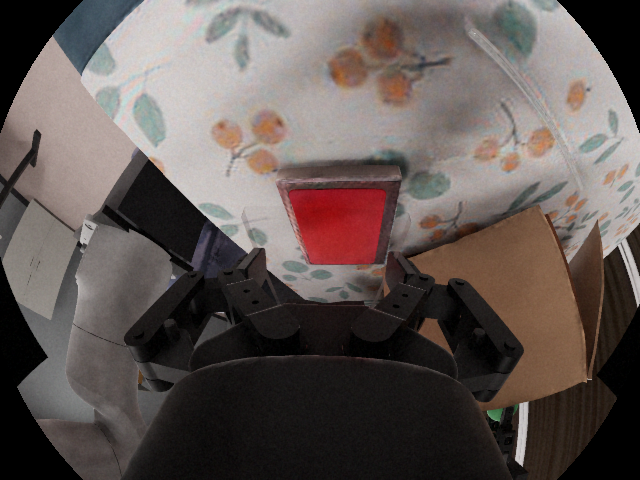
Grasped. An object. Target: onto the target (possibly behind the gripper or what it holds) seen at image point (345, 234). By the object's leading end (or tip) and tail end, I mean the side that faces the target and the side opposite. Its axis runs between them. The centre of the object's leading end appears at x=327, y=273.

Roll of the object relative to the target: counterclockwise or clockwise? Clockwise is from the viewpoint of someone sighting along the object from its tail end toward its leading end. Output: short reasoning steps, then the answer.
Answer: Across its leading end, its midline runs from x=266, y=270 to x=387, y=274
Matched to the target, that would run from x=268, y=273 to x=388, y=271
So it's rolled about 6° clockwise
=> Clockwise
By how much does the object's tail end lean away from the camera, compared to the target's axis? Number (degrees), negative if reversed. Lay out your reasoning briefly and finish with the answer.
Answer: If it were straight, the object would be seen about 67° from end-on
It's seen about 62° from end-on
Its tail end leans 67 - 62 = 5° closer to the camera, so its leading end points farther from the camera
=> -5
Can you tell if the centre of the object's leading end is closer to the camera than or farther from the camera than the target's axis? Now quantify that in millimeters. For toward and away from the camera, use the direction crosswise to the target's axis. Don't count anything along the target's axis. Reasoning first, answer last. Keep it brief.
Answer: Leading end at x=327, y=273, target at x=345, y=234
Gap along the axis ≈ 41.4 mm
Pushed straight on, it lands at x=329, y=224
Its miss has a component of 10.4 px closer to the camera
Scale that way ≈ 0.7 px/mm
Offset = 10.4 / 0.7 = 14.9 mm
=> Closer, 14.9 mm
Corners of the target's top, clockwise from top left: x=282, y=185, x=405, y=182, x=383, y=265, x=309, y=265
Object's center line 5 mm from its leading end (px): x=327, y=279
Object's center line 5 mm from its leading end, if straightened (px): x=327, y=280
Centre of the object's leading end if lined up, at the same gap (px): x=345, y=281
